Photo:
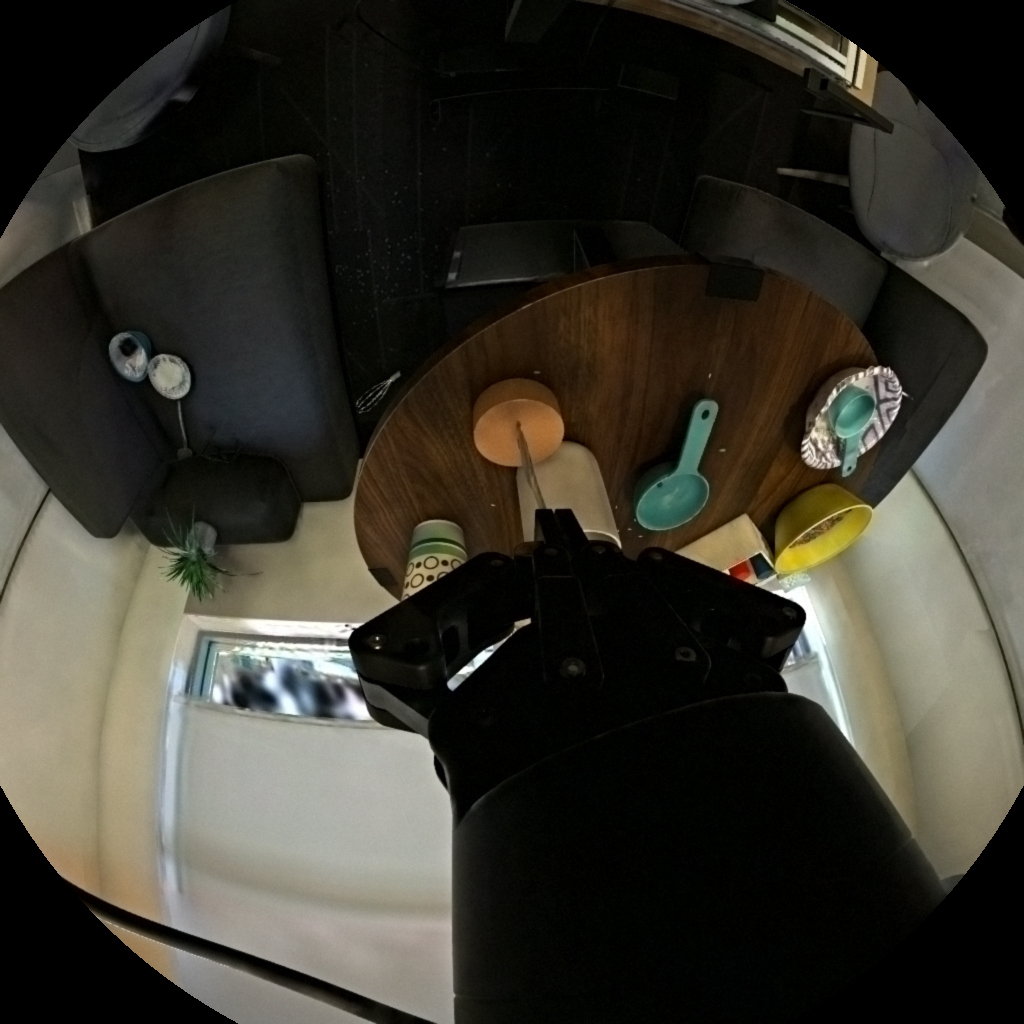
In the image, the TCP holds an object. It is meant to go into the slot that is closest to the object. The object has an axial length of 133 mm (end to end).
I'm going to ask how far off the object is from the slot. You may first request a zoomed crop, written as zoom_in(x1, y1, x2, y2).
zoom_in(370, 270, 670, 570)
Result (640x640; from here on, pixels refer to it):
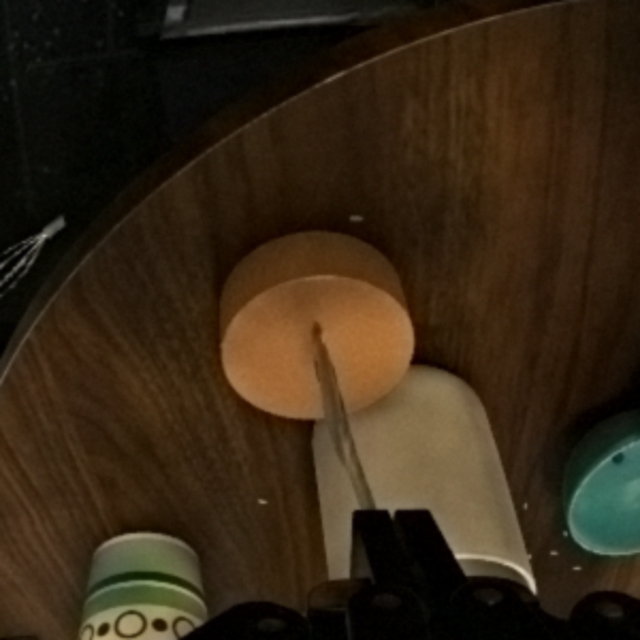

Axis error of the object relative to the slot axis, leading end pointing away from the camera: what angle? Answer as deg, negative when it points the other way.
+24

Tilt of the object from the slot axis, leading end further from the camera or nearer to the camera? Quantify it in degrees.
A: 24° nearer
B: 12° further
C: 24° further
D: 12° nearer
C

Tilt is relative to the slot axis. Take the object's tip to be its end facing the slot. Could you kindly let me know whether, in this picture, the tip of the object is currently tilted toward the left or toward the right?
The tip is tilted toward the left.

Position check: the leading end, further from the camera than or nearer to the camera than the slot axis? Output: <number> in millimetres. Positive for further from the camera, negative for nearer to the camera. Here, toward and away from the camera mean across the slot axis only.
-22.6

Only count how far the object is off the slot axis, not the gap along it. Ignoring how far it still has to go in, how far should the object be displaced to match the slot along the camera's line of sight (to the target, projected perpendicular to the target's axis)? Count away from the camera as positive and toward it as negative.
+22.6 mm
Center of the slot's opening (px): [318, 353]
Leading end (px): [323, 377]
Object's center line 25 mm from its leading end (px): [333, 406]
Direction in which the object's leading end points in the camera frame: [-0.09, -0.48, 0.87]
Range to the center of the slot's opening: 31.7 cm
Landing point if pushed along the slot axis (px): [313, 307]
